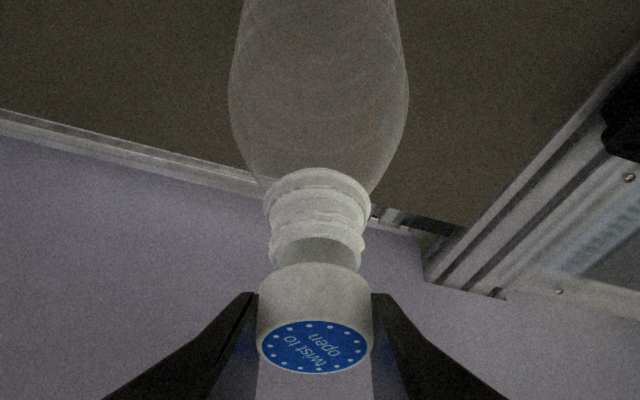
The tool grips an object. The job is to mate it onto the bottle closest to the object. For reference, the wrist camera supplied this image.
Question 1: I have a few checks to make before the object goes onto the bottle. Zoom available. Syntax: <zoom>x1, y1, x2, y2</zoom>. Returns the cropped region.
<zoom>230, 210, 420, 400</zoom>
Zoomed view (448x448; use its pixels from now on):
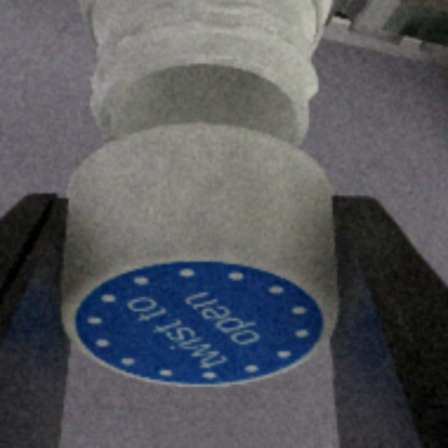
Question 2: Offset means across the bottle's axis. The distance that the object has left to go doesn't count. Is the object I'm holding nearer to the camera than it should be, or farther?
It's farther than it should be.
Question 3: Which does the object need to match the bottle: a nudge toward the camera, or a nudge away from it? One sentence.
It needs a nudge toward the camera.
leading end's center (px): (200, 203)
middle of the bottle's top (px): (203, 124)
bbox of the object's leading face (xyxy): [66, 122, 334, 272]
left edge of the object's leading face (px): (66, 201)
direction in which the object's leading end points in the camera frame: [0.00, -0.73, 0.69]
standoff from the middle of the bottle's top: 9.6 mm
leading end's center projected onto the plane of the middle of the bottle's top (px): (201, 134)
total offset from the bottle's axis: 2.0 mm
